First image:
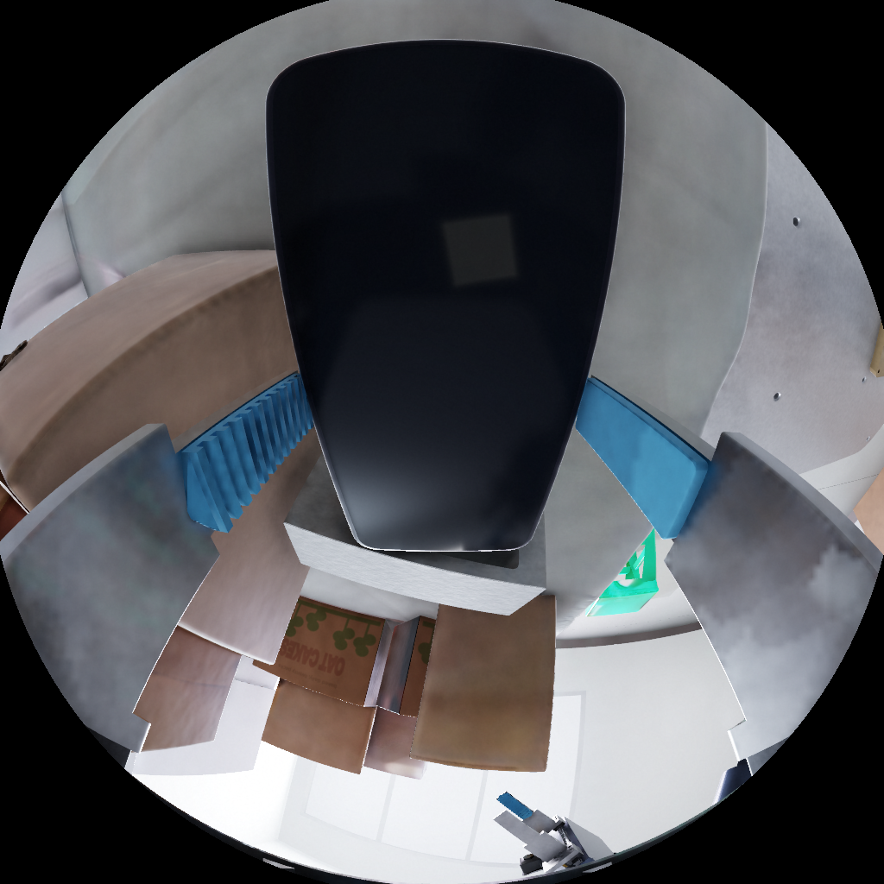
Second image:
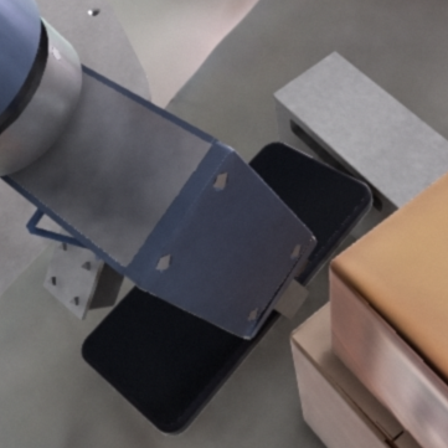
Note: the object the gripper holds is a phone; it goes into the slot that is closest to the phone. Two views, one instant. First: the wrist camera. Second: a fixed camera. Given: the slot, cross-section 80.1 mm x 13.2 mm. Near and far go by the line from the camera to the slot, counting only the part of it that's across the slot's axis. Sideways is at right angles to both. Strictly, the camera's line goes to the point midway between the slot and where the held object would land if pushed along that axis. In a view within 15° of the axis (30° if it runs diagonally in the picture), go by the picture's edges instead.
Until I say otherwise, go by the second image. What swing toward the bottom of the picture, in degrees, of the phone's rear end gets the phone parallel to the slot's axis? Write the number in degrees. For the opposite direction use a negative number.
-11.1
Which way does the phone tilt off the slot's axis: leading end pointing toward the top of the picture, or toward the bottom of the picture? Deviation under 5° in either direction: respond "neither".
up
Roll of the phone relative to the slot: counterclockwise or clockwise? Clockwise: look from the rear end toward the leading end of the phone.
counterclockwise
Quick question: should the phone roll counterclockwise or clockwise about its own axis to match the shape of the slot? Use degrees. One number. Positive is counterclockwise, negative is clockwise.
-8.8
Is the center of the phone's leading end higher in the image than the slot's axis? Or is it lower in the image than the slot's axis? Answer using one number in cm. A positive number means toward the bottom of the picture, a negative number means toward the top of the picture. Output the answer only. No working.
-0.27
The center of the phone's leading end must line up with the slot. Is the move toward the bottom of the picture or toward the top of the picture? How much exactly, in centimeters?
down, 0.27 cm
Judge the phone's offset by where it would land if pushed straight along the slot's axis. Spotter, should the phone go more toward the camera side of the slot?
No
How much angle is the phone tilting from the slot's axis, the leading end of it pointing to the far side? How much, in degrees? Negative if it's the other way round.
3.8
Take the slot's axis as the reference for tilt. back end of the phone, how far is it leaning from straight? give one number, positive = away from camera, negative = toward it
-3.8°
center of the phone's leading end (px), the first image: (443, 543)
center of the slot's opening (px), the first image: (440, 541)
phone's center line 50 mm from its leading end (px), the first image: (443, 465)
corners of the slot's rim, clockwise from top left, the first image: (363, 509), (519, 546), (518, 570), (355, 531)
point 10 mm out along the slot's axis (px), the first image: (444, 531)
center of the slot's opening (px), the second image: (333, 163)
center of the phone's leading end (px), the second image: (323, 165)
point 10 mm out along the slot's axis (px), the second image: (321, 173)
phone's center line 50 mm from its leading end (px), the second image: (268, 228)
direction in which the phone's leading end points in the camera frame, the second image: [0.64, -0.71, 0.28]
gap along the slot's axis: 0.74 cm
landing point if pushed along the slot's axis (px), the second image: (333, 158)
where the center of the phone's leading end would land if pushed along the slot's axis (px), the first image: (439, 550)
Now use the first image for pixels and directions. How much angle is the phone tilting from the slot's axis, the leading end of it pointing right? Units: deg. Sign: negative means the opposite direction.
11.7
